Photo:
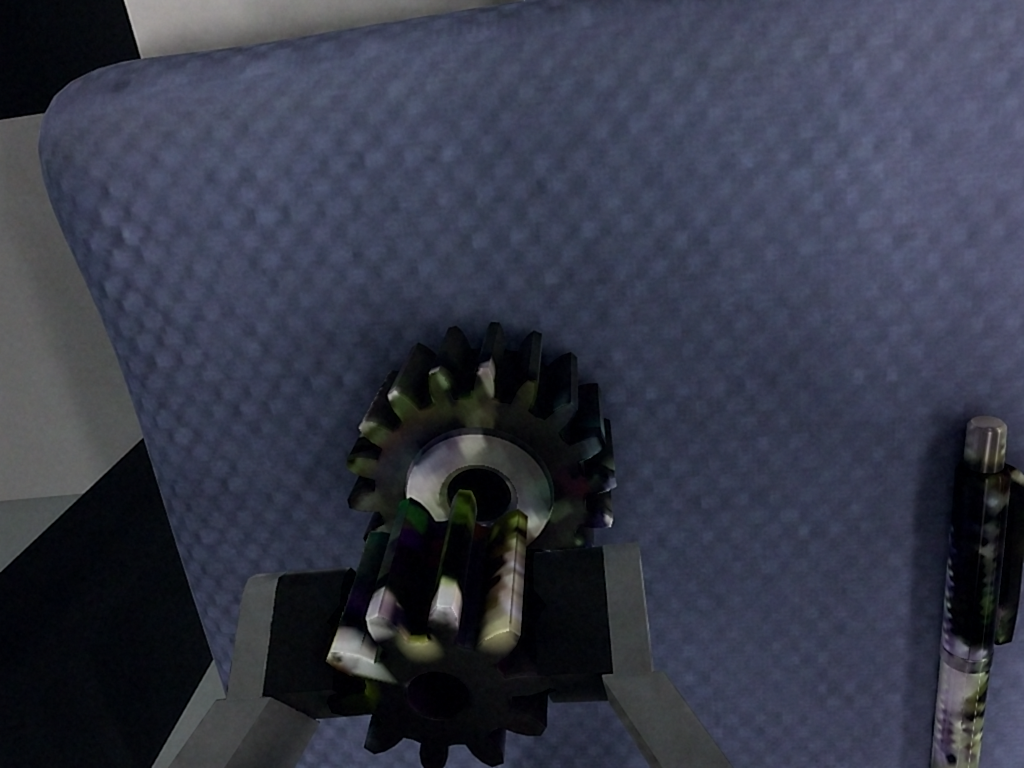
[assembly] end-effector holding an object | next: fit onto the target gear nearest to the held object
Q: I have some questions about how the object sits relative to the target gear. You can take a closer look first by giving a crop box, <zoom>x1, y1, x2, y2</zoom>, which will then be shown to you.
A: <zoom>130, 288, 610, 768</zoom>
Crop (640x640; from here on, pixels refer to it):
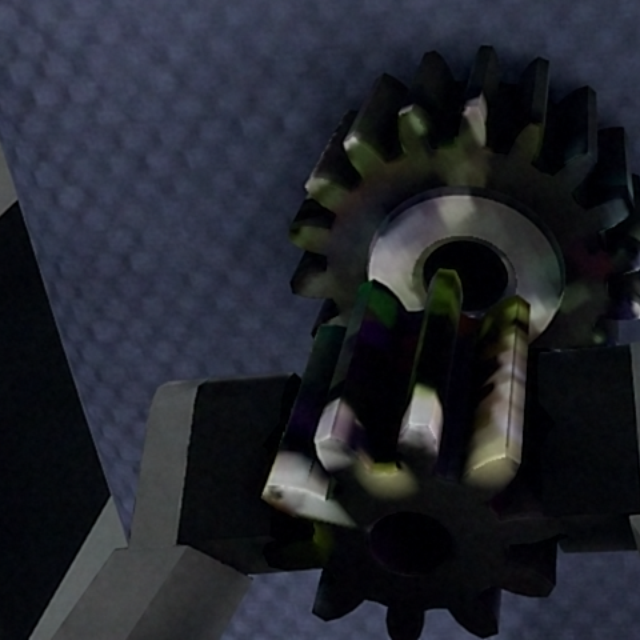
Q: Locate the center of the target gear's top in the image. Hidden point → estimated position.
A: (464, 281)
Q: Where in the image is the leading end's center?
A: (439, 373)
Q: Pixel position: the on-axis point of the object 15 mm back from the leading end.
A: (422, 468)
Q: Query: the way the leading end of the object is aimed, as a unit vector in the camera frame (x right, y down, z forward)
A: [0.06, -0.46, 0.89]
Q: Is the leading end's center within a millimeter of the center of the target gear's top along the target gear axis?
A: No
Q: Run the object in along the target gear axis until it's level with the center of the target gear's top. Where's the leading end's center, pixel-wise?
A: (461, 269)
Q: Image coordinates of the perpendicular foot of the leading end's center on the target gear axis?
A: (443, 387)
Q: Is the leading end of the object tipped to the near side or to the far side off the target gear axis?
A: Near side
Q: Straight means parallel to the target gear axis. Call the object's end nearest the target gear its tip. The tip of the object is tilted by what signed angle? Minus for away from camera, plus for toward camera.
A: +4°
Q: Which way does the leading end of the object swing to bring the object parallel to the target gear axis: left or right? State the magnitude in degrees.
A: 1° right
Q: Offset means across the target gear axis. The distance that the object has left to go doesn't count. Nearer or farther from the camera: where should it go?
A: farther
